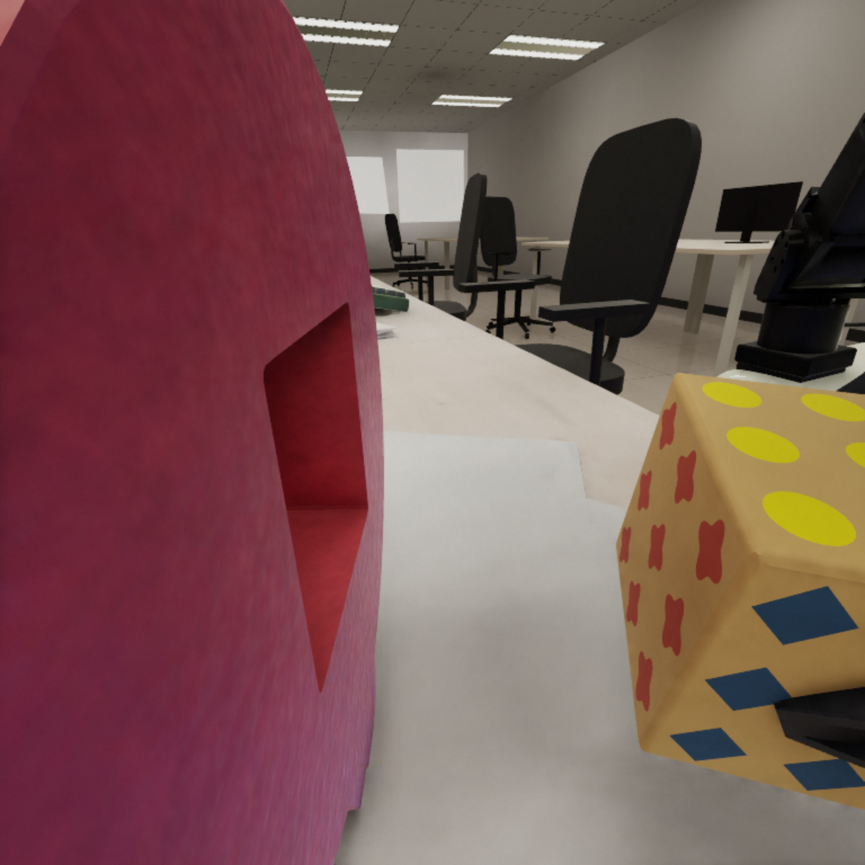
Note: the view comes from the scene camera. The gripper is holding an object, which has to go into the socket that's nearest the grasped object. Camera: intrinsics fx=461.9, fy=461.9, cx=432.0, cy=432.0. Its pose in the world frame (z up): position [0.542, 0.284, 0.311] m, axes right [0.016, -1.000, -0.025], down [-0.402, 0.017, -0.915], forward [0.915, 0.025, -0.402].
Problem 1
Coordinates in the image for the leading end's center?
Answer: (656, 546)
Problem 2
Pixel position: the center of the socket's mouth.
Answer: (336, 467)
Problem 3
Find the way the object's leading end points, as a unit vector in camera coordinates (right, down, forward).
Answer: [-0.97, -0.15, 0.19]
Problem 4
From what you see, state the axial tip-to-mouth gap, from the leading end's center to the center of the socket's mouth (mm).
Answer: 67 mm
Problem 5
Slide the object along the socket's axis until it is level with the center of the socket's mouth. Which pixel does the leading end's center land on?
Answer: (344, 550)
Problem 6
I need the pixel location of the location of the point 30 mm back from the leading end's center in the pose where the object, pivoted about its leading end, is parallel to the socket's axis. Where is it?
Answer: (798, 545)
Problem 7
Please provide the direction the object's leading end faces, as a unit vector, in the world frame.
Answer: [0.22, 0.97, 0.09]
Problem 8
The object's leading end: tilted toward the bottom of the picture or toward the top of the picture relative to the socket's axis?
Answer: Up
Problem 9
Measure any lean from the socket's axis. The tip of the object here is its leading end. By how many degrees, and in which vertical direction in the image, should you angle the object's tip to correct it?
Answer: 11° down
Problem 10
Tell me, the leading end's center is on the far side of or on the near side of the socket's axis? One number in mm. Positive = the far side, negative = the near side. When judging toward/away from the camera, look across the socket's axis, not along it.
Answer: 9
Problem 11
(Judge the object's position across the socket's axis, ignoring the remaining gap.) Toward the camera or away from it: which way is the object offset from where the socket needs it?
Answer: Away
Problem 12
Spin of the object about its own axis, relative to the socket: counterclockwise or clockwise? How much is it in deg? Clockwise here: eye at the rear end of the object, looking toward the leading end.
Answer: Counterclockwise, 9°
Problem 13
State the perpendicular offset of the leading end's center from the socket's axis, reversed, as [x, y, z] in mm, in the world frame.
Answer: [1.6, 0.0, 19.5]
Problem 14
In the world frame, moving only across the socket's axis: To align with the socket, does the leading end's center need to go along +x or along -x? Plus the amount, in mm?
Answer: +x, 2 mm
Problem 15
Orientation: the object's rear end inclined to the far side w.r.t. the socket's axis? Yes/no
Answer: No
